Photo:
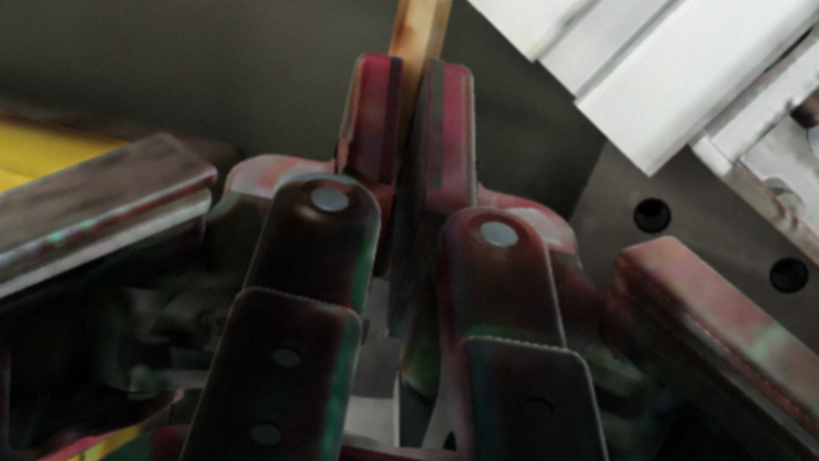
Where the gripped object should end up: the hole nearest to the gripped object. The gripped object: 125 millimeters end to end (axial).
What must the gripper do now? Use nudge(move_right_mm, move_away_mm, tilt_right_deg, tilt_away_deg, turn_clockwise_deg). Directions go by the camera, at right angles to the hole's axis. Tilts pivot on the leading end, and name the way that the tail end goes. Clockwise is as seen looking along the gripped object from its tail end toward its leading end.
nudge(0.1, -8.6, 2, -16, 0)
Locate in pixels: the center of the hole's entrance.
(352, 328)
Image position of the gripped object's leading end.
(366, 272)
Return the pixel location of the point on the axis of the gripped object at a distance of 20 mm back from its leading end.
(394, 143)
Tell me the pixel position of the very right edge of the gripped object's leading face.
(388, 277)
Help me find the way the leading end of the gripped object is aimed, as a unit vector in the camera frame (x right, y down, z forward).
[-0.20, 0.96, 0.21]
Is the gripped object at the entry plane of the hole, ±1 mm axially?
No
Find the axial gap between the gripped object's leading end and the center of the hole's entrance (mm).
4.7
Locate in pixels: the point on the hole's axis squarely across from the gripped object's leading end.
(359, 301)
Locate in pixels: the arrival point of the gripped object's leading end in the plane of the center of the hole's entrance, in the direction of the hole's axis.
(359, 298)
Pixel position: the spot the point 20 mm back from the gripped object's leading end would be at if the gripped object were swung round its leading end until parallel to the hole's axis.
(397, 154)
